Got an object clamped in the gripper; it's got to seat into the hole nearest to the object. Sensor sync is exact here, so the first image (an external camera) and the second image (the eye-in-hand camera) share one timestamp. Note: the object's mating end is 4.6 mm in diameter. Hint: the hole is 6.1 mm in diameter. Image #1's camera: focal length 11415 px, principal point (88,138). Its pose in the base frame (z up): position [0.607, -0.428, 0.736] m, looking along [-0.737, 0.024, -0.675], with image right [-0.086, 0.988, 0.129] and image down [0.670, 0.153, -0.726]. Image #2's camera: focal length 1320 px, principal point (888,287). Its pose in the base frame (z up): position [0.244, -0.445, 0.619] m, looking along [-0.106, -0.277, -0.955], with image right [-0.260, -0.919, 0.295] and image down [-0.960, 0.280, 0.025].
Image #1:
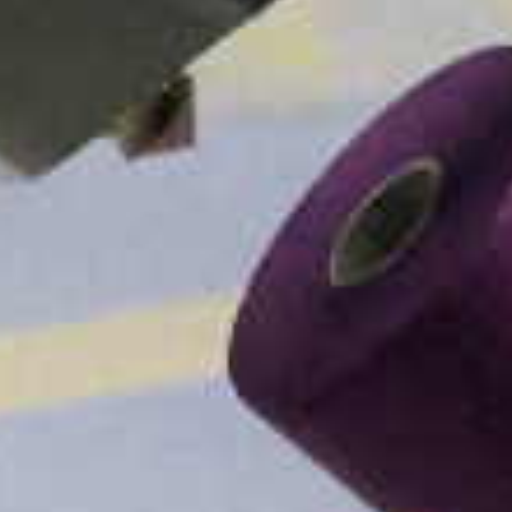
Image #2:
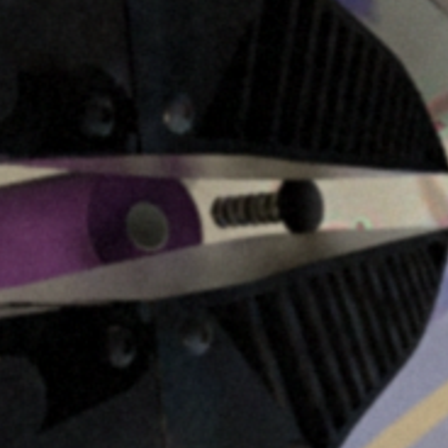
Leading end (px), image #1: (196,146)
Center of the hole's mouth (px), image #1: (385,223)
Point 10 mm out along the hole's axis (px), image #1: (212,78)
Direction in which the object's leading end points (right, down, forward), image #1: [0.78, 0.59, 0.22]
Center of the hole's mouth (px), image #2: (147,227)
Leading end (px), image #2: (209,213)
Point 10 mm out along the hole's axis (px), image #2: (204,216)
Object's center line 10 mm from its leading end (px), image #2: (273,207)
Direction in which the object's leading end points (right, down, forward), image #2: [-0.98, 0.07, 0.20]
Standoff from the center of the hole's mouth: 8.1 mm
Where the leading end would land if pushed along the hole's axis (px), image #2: (164,222)
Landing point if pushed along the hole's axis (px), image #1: (335,262)
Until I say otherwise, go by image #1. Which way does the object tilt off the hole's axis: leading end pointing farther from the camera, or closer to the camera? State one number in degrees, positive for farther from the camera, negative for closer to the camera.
-7
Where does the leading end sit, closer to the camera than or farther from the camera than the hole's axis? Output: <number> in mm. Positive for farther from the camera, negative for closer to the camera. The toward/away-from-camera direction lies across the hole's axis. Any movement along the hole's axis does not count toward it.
1.4
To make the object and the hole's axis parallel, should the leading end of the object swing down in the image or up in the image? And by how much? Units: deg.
3° down
